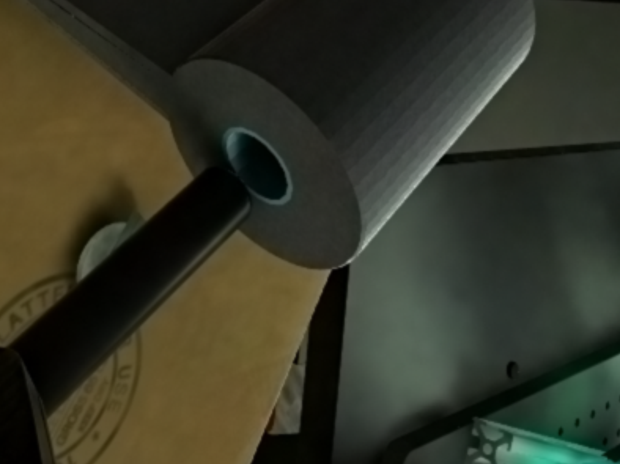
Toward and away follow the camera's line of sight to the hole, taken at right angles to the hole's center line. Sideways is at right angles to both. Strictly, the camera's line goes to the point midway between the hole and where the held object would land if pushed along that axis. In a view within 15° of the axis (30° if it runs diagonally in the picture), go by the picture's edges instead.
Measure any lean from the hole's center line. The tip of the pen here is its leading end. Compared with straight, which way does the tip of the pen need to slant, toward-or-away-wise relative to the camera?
Toward the camera

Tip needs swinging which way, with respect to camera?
Toward the camera.

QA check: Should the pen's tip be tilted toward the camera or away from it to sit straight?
The tip should be tilted 3° toward the camera.

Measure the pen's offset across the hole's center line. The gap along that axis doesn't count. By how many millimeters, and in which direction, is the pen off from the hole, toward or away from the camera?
9 mm away from the camera

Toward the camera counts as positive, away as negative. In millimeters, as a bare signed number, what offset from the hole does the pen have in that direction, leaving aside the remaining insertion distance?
-9
